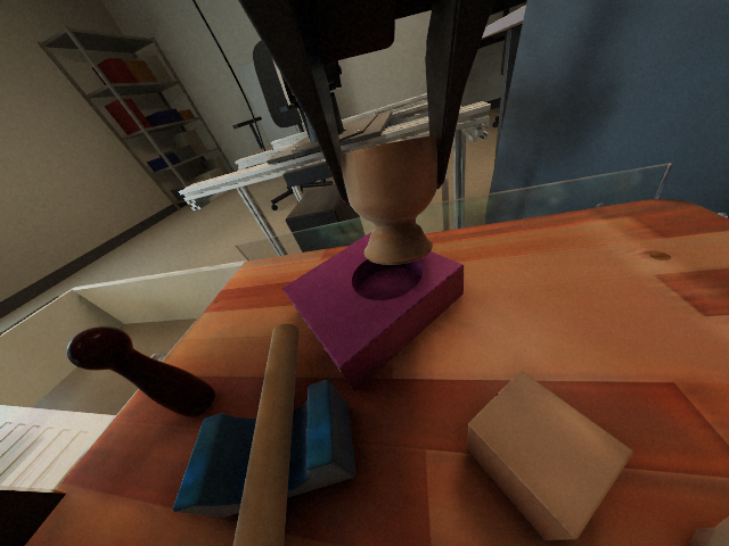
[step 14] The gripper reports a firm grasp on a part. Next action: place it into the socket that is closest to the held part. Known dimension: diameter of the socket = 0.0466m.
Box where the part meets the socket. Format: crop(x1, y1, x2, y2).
crop(240, 90, 520, 370)
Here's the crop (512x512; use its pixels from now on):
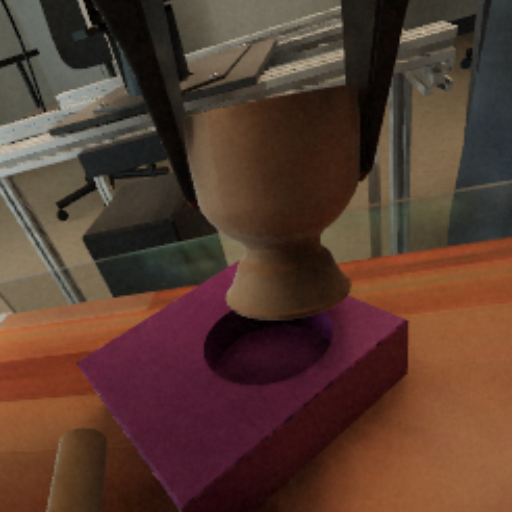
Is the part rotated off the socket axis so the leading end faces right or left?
Left
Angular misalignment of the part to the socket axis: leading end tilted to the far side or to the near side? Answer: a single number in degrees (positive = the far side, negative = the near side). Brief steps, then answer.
If it were straight, the part would be seen about 55° from end-on
It's seen about 67° from end-on
Its back end leans 67 - 55 = 12° to the far side, so its leading end points to the near side
=> -12
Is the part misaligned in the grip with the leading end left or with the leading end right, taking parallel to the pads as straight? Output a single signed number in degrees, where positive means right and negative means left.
0
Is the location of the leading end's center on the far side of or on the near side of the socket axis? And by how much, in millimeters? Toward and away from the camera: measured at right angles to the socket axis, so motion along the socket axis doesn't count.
2.3 mm to the far side
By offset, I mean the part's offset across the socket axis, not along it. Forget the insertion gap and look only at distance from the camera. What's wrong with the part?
Too far from the camera.
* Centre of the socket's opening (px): (266, 335)
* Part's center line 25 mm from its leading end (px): (279, 219)
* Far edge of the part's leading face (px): (279, 274)
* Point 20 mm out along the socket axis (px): (253, 290)
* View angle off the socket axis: 50°
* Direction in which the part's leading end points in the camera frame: [0.17, 0.88, 0.45]
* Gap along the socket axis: 13.9 mm
